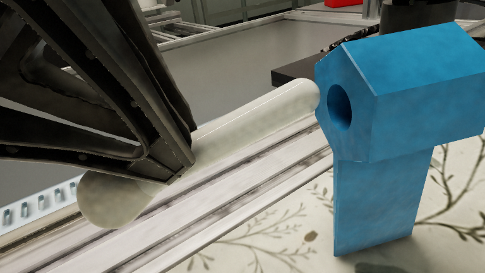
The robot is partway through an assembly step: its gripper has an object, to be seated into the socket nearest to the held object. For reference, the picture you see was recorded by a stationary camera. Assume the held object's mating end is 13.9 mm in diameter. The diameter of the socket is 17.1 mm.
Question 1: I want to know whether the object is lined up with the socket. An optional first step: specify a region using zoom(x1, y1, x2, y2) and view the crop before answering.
zoom(150, 0, 390, 240)
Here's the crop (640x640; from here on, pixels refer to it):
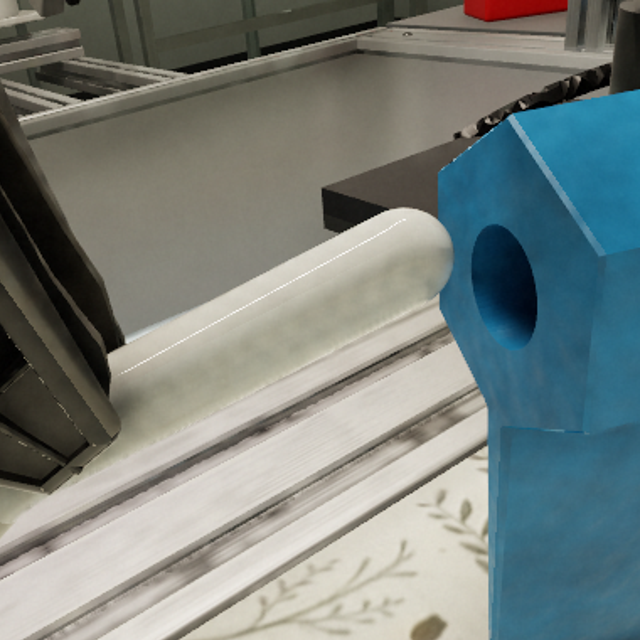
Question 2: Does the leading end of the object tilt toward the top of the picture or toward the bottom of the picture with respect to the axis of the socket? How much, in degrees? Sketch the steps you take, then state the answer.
Leading end at x=448, y=234
50 mm back along its center line: x=123, y=403
If it were straight, that would be at x=67, y=315
The difference has a component of 99.9 px toward the bottom of the picture
At about 7.59 px/mm, that's 99.9 / 7.59 = 13.2 mm
Its rear end leans asin(13.2 / 50) = 15° that way, so its leading end points toward the top of the picture
Final answer: 15° up
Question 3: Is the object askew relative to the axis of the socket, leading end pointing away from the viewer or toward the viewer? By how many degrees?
17° toward
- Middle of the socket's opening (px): x=501, y=288
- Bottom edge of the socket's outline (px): x=513, y=350
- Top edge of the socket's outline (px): x=489, y=224
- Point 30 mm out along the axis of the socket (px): x=287, y=335
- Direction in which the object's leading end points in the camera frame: [0.88, -0.45, -0.17]
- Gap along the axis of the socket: 6.4 mm
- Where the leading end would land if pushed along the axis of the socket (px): x=493, y=225
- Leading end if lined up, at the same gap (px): x=457, y=297
